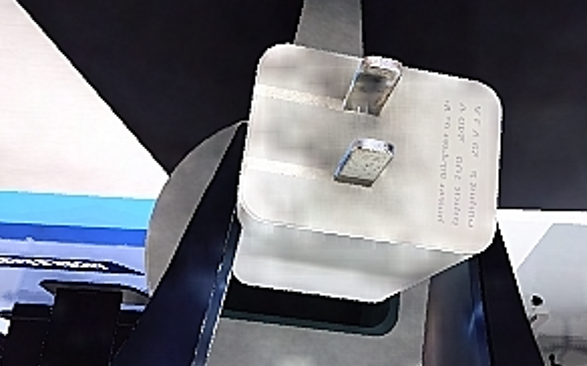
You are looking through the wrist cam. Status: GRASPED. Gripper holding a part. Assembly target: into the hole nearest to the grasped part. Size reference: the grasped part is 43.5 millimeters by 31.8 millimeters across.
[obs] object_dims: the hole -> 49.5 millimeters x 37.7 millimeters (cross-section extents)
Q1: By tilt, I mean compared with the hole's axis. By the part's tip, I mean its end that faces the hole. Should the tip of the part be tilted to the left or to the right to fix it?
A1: The tip should be tilted to the left.
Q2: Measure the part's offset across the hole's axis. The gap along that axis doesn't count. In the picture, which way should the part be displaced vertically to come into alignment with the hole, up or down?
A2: Down
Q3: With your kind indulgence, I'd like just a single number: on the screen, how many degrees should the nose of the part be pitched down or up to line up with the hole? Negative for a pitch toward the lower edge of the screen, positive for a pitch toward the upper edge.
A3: -4.9°
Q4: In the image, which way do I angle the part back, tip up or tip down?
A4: Tip down
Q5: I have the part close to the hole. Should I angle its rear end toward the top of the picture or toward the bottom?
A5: Top
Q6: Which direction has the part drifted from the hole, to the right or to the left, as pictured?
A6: It has drifted to the right.
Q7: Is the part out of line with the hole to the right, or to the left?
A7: right
